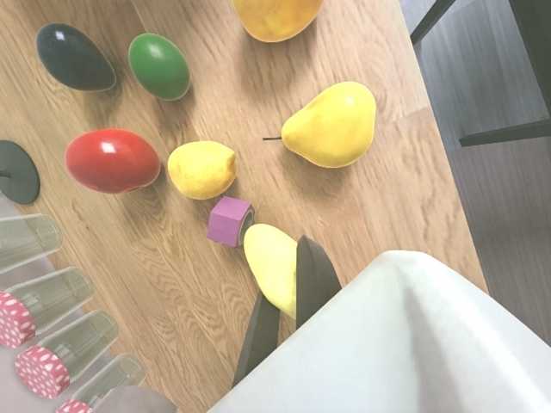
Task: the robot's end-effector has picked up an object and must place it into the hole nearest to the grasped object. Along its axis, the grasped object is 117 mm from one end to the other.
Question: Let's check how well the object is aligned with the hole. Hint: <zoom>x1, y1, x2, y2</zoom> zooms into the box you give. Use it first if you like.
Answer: <zoom>210, 190, 340, 320</zoom>
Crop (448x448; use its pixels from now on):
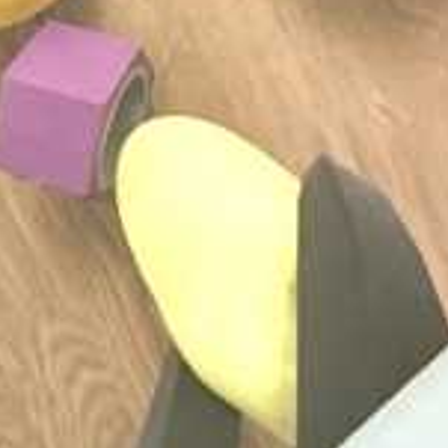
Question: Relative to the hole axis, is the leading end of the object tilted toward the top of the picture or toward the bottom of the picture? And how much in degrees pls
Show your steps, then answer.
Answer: Leading end at (138, 131)
50 mm back along its center line: (238, 249)
If it were straight, that would be at (285, 174)
The difference has a component of 83.0 px toward the bottom of the picture
At about 3.31 px/mm, that's 83.0 / 3.31 = 25.1 mm
Its back end leans asin(25.1 / 50) = 30° that way, so its leading end points toward the top of the picture
=> 30° up
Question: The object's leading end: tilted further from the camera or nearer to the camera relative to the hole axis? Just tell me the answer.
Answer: further
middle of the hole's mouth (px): (124, 127)
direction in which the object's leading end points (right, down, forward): [-0.65, -0.65, 0.39]
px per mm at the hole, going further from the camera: 0.8
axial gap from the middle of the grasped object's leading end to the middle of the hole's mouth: 6.0 mm
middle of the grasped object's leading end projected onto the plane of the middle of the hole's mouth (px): (121, 126)
